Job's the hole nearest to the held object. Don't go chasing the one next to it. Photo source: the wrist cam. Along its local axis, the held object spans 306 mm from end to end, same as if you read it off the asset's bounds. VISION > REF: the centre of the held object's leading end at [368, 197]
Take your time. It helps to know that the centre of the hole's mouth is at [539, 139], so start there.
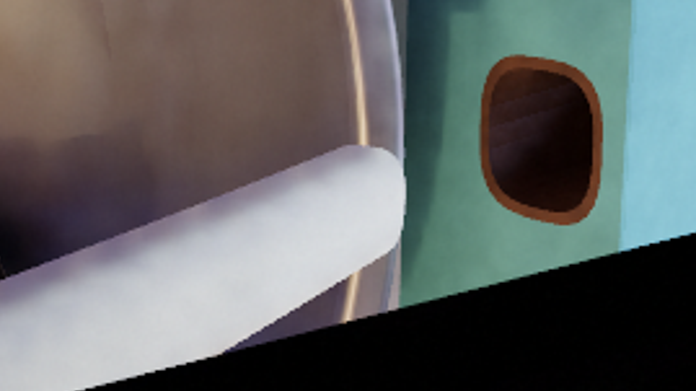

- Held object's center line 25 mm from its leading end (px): [251, 251]
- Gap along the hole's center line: 30.5 mm
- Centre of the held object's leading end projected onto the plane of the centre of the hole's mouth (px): [539, 140]
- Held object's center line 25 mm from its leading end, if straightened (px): [184, 259]
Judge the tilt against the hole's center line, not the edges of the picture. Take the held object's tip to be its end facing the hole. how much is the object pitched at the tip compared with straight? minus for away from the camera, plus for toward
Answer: -17°
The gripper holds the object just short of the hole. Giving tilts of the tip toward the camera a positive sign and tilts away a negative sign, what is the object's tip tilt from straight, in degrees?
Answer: -17°
